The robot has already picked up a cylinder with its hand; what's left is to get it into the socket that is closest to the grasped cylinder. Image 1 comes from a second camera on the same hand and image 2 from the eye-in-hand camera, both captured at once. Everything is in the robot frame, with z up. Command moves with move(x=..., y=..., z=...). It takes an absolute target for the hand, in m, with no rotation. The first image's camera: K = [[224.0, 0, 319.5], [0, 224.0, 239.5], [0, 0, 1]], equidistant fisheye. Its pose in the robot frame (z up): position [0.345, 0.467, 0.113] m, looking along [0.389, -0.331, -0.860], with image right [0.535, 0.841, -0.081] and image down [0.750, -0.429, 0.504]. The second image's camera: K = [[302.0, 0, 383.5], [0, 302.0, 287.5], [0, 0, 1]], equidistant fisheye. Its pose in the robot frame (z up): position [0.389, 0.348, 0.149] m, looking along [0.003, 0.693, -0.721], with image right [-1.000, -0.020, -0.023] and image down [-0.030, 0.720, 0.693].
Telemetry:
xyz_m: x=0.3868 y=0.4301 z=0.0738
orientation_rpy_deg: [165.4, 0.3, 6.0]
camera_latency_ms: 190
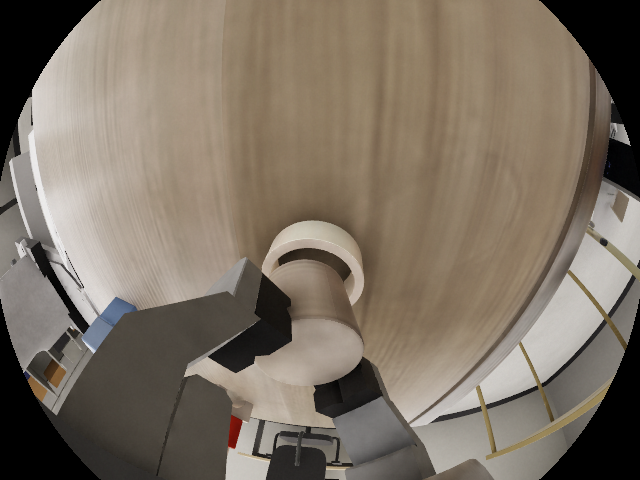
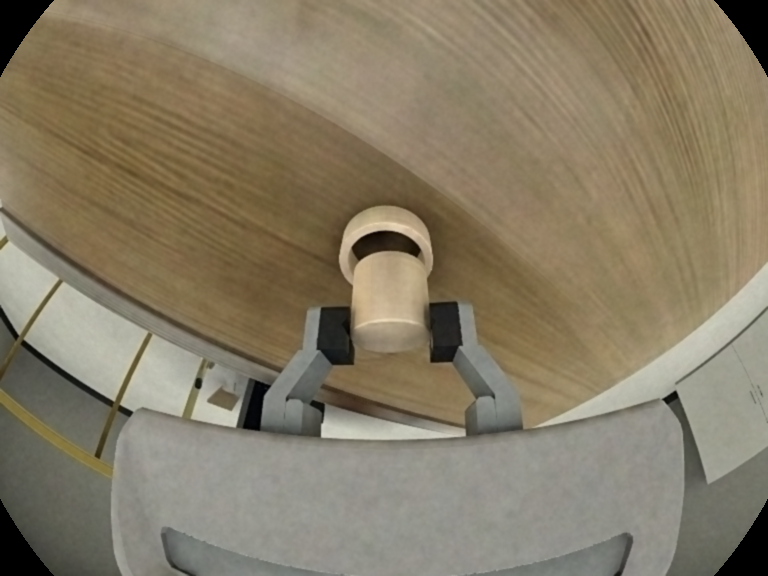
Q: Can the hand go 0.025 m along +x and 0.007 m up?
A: move(x=0.4118, y=0.4301, z=0.0808)
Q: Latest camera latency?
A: 190 ms
